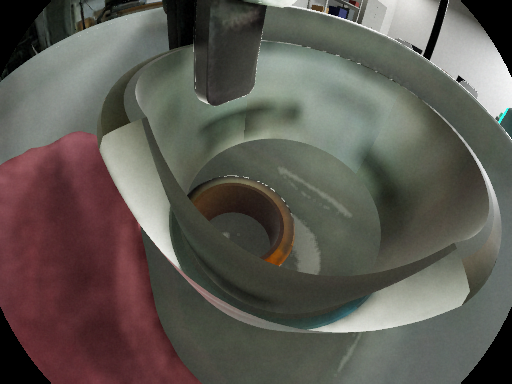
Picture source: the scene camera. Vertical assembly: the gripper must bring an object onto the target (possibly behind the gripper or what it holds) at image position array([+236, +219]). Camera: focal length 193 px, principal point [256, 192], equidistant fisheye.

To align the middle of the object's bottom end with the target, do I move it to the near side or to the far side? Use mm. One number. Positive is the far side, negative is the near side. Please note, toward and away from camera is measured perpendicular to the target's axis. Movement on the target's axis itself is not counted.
-7.7
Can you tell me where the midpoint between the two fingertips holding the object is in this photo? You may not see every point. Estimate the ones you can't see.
[214, 93]
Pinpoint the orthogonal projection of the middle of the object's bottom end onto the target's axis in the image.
[237, 205]
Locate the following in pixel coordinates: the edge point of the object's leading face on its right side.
[390, 226]
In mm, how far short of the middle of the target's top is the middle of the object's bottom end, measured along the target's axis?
10.2 mm
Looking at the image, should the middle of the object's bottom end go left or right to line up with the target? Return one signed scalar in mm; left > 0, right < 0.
+18.5
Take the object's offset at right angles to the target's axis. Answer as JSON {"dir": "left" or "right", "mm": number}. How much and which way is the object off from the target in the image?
{"dir": "right", "mm": 18.5}
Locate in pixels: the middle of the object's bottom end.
[293, 201]
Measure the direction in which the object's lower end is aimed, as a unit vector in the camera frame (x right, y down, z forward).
[-0.10, 0.63, 0.77]
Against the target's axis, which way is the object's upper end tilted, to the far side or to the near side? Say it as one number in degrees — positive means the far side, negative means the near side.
+3
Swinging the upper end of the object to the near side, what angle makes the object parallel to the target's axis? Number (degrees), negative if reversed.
+3
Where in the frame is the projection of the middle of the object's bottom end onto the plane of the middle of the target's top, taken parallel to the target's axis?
[286, 215]
